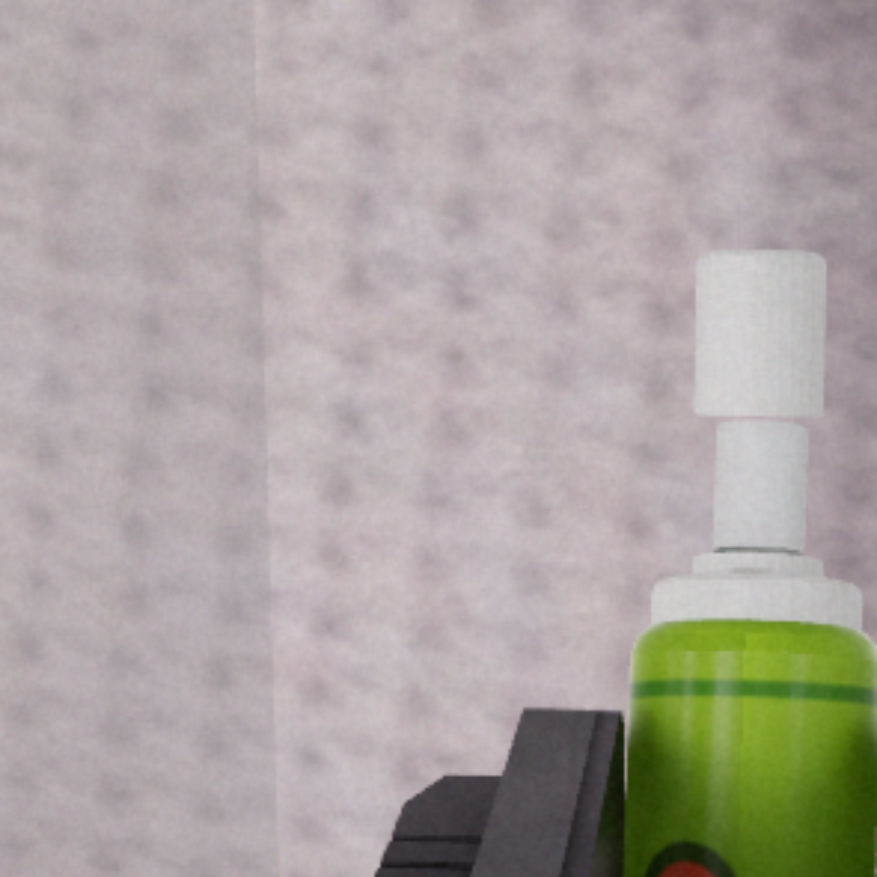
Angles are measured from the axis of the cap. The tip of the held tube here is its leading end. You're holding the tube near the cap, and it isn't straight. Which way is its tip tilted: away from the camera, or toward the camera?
away
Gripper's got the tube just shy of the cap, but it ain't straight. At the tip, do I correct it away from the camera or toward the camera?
Toward
